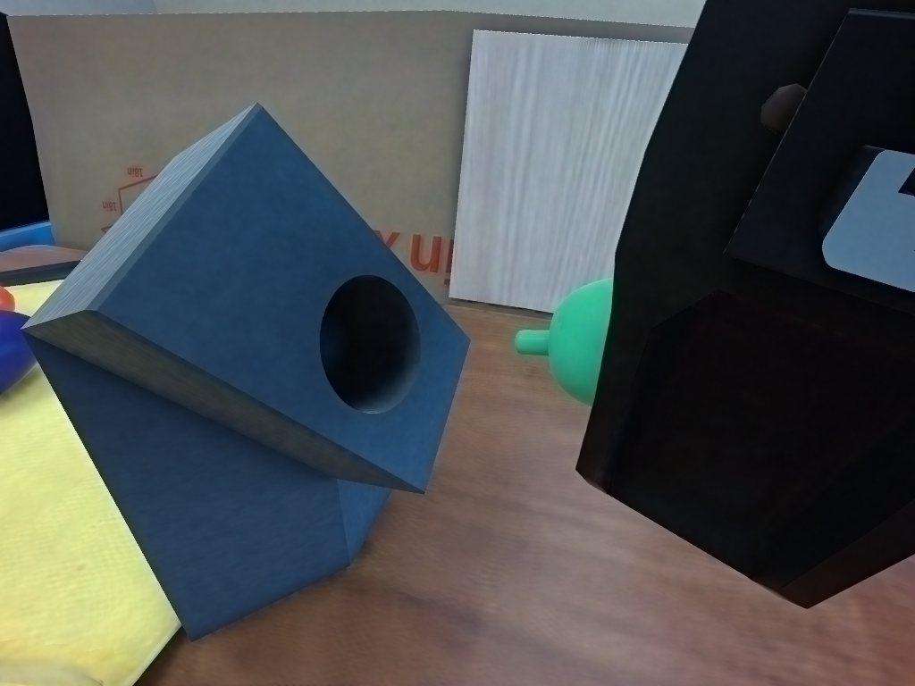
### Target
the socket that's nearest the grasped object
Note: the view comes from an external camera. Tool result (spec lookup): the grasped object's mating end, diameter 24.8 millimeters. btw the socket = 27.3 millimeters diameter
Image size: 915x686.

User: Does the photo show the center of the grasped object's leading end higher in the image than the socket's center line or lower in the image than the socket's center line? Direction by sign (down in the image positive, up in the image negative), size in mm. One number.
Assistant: 1.6

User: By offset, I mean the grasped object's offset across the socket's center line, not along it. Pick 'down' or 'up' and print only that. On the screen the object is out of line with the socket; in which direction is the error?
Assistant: down

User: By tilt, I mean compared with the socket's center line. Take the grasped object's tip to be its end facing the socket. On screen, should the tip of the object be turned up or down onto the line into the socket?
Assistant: down

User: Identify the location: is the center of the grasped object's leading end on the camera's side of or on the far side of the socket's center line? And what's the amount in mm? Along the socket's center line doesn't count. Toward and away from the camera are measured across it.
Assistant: 7.3 mm to the far side

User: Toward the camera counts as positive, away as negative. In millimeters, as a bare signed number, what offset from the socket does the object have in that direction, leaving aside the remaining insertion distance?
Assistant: -7.3

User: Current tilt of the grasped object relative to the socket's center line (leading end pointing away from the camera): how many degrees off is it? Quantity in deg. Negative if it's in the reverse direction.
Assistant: -6

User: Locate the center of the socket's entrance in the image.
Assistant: [376, 343]

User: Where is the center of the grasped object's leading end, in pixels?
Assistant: [517, 342]

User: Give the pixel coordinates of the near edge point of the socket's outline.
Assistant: [319, 347]

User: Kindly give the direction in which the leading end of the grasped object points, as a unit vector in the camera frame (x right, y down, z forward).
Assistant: [-0.88, -0.03, 0.47]

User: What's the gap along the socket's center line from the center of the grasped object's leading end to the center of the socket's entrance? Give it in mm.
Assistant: 27.3 mm

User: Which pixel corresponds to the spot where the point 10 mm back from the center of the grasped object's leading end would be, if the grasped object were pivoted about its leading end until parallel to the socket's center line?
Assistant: [572, 338]

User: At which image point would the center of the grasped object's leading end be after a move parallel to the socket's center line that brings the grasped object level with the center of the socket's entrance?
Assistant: [402, 349]
